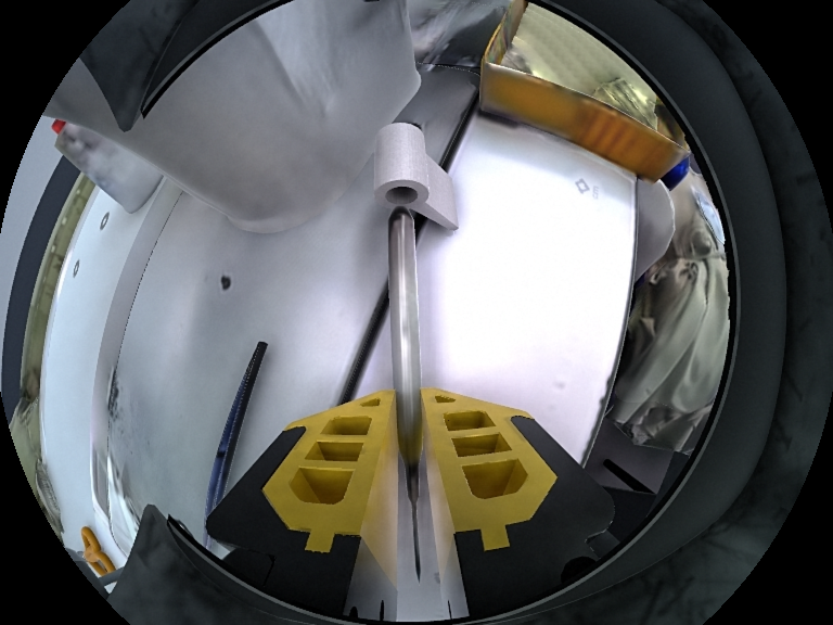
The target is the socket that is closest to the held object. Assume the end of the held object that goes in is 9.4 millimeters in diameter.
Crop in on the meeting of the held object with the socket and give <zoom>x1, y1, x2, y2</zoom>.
<zoom>330, 150, 480, 300</zoom>
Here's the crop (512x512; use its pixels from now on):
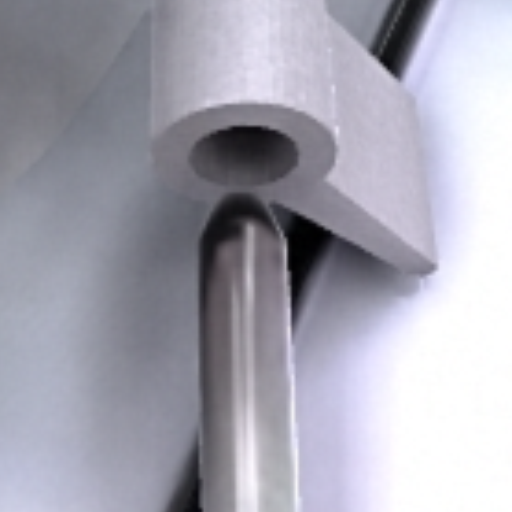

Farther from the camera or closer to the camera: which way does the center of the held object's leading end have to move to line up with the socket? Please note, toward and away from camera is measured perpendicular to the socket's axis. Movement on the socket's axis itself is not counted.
closer

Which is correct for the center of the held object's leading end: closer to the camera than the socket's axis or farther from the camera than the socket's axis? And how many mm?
4.2 mm farther
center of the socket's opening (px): [244, 157]
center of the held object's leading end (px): [239, 204]
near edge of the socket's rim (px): [243, 125]
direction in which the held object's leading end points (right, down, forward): [-0.05, -0.99, 0.12]
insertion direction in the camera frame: [-0.05, -0.98, 0.20]
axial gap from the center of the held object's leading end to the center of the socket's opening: 3.2 mm
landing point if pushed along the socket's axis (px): [238, 179]
